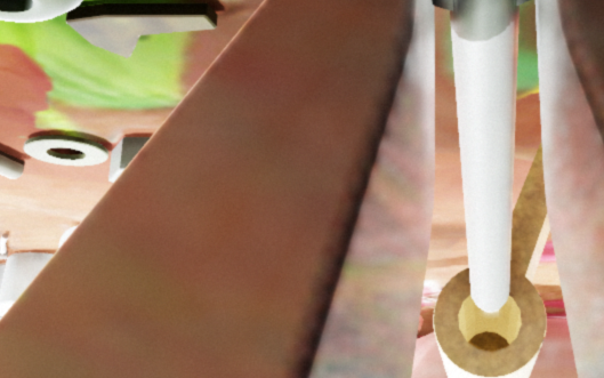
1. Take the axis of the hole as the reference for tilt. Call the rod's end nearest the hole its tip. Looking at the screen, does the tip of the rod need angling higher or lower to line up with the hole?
Higher

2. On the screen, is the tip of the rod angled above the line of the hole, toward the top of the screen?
No
